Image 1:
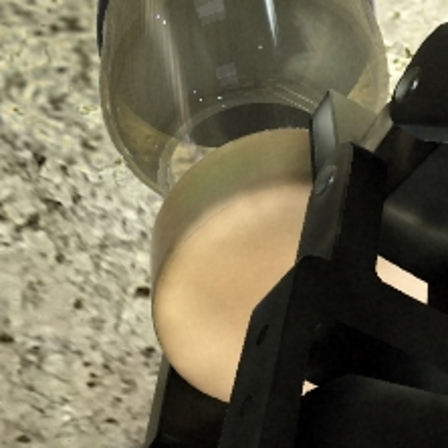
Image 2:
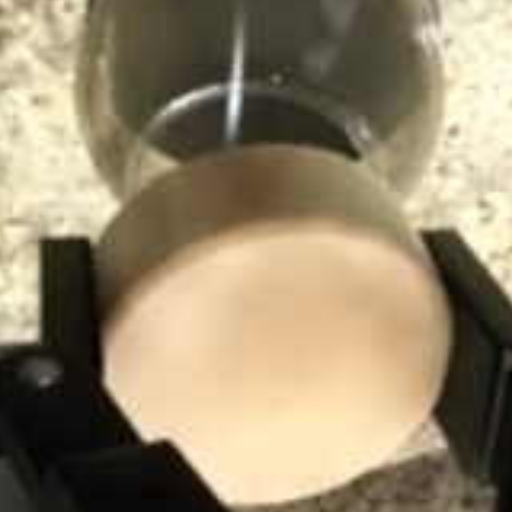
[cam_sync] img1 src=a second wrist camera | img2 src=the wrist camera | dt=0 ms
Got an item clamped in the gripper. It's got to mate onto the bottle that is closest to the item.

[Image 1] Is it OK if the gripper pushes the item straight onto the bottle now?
No. Tilt the item's tail end 3 deg left and 12 deg farther from the camera, pivoting on its leading end. Move the item 2.5 mm left and 1.0 mm closer to the camera. Then push it straight on.
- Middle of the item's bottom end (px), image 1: (280, 242)
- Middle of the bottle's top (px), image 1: (258, 175)
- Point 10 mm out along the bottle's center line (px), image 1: (262, 208)
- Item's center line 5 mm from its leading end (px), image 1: (284, 256)
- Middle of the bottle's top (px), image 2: (253, 194)
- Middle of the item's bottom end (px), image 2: (251, 286)
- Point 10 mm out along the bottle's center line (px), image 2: (250, 233)
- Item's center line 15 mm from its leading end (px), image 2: (268, 351)
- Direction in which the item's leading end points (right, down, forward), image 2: [-0.01, -0.51, 0.86]
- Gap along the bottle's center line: 19.2 mm
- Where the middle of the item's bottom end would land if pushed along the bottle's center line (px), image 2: (256, 208)
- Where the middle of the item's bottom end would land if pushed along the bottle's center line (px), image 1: (270, 177)
